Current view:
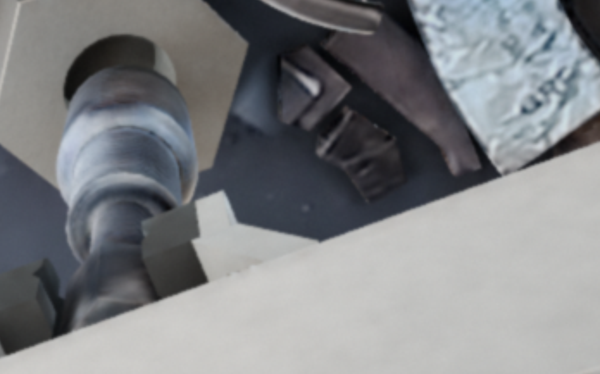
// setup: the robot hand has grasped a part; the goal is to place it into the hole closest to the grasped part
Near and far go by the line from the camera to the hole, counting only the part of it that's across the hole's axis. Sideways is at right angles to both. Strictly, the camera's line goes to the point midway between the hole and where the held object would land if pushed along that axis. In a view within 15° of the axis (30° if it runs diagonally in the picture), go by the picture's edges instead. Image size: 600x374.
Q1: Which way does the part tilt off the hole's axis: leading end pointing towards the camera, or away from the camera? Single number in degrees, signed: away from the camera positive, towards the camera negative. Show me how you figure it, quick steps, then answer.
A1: Leading end at [128, 123]
50 mm back along its center line: [126, 198]
If it were straight, that would be at [180, 213]
The difference has a component of 37.2 px towards the camera
At about 4.02 px/mm, that's 37.2 / 4.02 = 9.3 mm
Its tail end leans asin(9.3 / 50) = 11° that way, so its leading end points away from the camera
=> 11
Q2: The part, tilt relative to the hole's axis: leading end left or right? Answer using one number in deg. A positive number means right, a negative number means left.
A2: 9
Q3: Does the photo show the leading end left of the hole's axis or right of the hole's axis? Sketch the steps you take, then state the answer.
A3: Leading end at [128, 123], hole at [120, 89]
Gap along the axis ≈ 24.5 mm
Pushed straight in, it lands at [108, 89]
Its miss has a component of 10.3 px left
Scale that way ≈ 3.5 px/mm
Offset = 10.3 / 3.5 = 2.9 mm
=> Left
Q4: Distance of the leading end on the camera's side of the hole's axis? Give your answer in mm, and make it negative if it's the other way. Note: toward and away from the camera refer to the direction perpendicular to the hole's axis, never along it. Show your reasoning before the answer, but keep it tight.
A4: Leading end at [128, 123], hole at [120, 89]
Gap along the axis ≈ 24.5 mm
Pushed straight in, it lands at [108, 89]
Its miss has a component of 5.5 px towards the camera
Scale that way ≈ 3.18 px/mm
Offset = 5.5 / 3.18 = 1.7 mm
=> 1.7
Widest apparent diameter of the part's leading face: 124 px
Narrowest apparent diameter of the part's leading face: 117 px
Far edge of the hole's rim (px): [146, 133]
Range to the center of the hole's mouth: 28.7 cm
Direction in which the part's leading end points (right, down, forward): [0.03, -0.24, 0.97]
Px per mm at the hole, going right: 3.5
